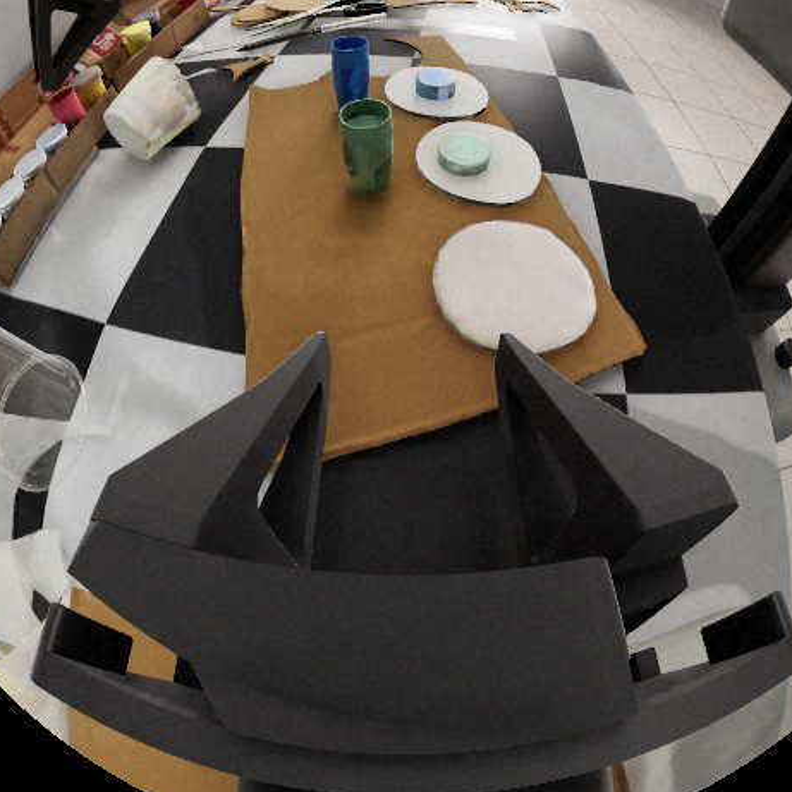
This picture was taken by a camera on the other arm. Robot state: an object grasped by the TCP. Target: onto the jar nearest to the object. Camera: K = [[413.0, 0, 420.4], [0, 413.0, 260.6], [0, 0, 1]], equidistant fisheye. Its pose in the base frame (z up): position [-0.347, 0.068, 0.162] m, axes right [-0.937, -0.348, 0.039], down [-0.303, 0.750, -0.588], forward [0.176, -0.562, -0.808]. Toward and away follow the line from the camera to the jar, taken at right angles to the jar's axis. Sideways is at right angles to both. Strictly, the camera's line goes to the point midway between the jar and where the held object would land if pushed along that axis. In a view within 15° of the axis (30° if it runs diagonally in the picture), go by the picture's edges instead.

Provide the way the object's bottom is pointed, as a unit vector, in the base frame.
[0.02, -0.02, -1.00]

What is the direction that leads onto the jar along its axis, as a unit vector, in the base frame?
[0.00, 0.00, -1.00]

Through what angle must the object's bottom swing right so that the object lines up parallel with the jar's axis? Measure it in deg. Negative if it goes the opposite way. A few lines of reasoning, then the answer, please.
Bottom at (56, 85)
10 mm back along its center line: (51, 74)
If it were straight, that would be at (51, 74)
The difference has a component of 0.1 px left
At about 1.27 px/mm, that's 0.1 / 1.27 = 0.1 mm
Its top leans asin(0.1 / 10) = 1° that way, so its bottom points right
Answer: -1
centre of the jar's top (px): (59, 96)
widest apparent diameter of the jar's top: 31 px
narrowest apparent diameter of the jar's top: 9 px
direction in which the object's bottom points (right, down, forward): [-0.05, 0.57, 0.82]
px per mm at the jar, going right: 1.2
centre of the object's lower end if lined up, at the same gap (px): (55, 87)
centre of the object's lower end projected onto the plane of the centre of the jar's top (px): (61, 94)
